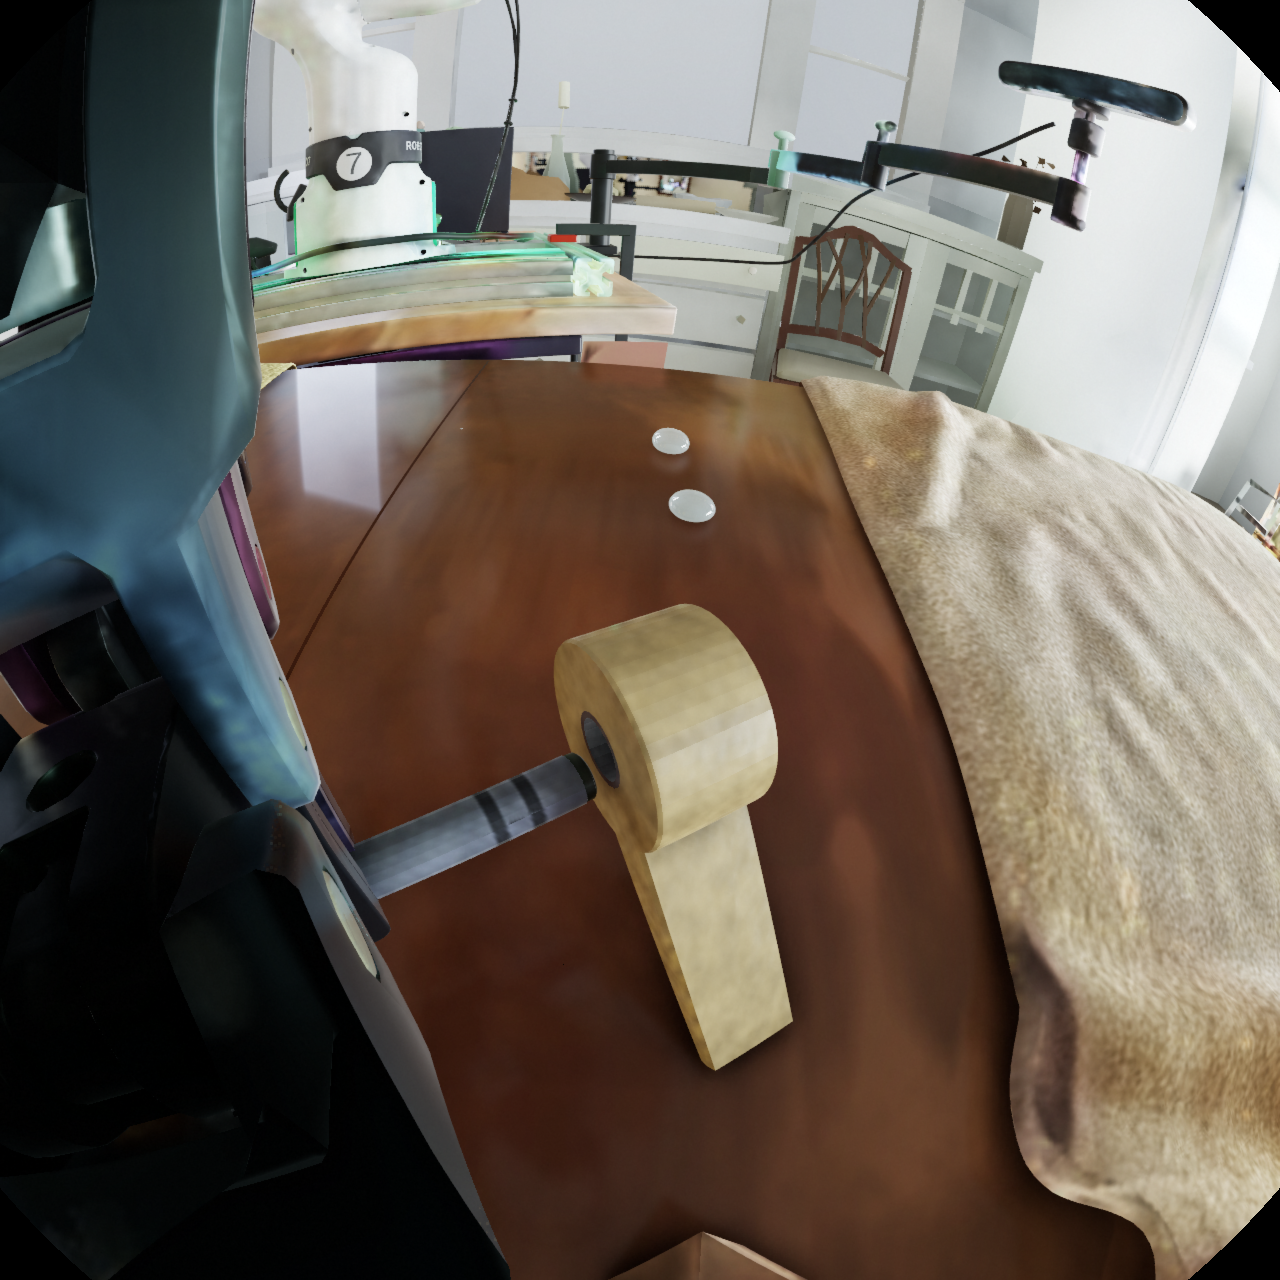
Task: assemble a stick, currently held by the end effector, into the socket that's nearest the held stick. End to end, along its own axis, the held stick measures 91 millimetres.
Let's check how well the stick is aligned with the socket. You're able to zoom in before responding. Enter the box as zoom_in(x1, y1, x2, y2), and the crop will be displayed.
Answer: zoom_in(410, 600, 690, 880)
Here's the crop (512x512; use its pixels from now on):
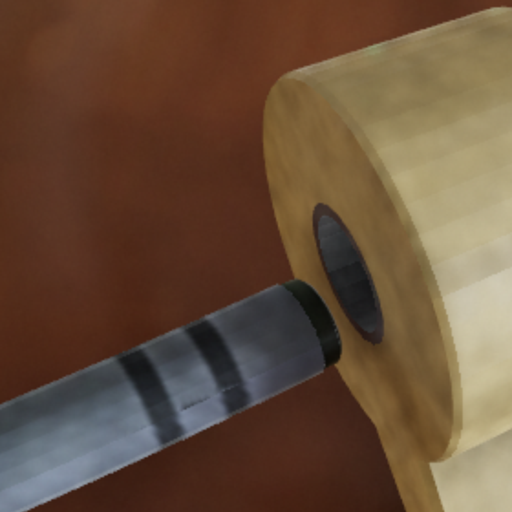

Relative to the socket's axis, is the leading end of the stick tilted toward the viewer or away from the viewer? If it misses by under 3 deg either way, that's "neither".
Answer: away

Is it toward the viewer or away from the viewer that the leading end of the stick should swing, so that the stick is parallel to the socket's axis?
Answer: toward

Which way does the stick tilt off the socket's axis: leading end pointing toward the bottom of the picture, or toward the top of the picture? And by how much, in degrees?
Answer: up, 3 deg

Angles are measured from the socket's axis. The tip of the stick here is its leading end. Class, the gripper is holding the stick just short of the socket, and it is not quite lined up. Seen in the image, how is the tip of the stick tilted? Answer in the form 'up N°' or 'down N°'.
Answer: up 3°

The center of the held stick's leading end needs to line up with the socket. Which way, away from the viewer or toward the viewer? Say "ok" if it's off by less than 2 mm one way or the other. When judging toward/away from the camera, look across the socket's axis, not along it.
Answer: ok
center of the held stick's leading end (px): (320, 318)
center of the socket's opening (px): (346, 274)
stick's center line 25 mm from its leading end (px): (31, 449)
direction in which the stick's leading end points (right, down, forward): [0.81, -0.31, 0.50]
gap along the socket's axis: 3 mm
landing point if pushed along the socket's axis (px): (353, 305)
